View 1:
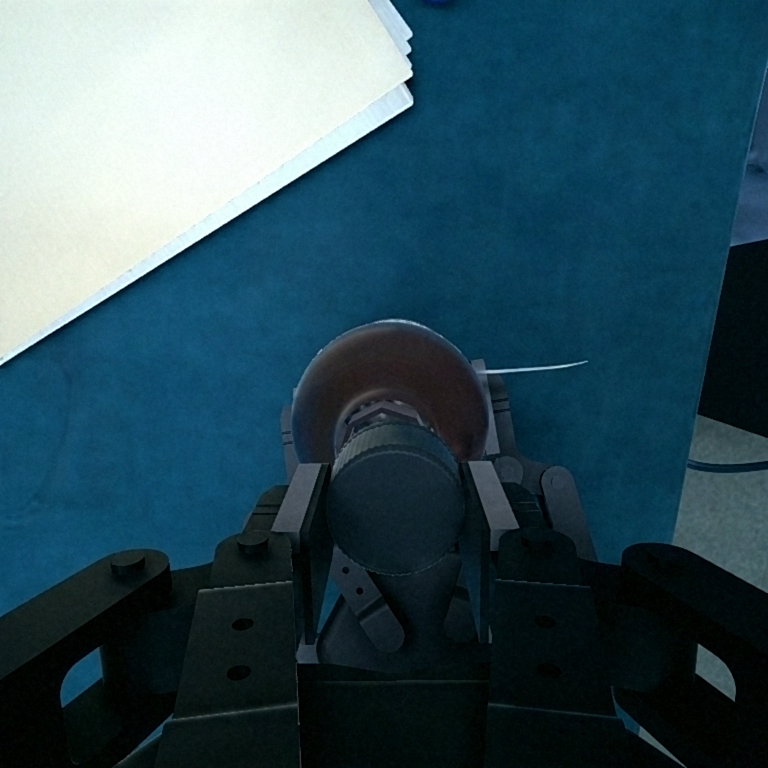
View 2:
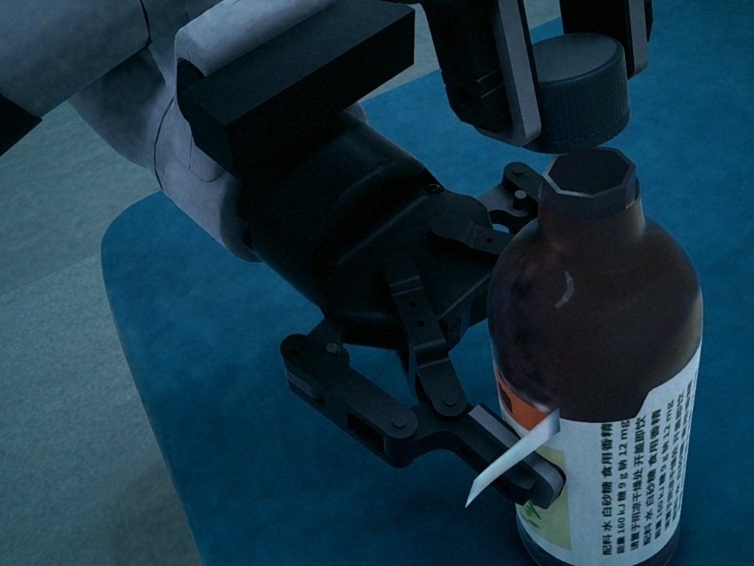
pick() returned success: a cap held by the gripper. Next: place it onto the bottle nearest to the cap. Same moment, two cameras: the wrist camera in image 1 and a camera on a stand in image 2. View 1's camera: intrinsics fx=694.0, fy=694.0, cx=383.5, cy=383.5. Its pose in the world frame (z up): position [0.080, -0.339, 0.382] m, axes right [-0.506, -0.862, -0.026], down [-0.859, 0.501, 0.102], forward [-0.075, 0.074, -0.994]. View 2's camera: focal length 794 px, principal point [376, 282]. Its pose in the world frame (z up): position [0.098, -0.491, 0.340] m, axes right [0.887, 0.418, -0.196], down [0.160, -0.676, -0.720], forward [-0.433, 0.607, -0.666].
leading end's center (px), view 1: [395, 480]
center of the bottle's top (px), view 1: [385, 454]
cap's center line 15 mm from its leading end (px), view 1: [395, 506]
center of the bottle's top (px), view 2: [588, 170]
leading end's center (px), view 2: [570, 124]
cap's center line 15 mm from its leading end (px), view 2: [563, 70]
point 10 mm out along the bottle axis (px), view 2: [587, 139]
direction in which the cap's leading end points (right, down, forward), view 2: [0.26, 0.77, 0.58]
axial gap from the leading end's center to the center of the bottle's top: 15 mm
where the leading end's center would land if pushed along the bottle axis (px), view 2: [572, 170]
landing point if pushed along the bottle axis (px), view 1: [396, 467]

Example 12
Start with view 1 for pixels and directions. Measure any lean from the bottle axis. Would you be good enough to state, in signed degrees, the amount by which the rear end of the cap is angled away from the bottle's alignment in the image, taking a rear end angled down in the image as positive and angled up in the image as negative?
+7°

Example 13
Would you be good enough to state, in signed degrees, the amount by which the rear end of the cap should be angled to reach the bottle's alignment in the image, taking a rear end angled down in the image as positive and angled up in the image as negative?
-7°

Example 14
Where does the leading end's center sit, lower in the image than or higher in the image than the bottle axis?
lower

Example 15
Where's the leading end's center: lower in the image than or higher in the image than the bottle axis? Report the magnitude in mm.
lower, 3 mm
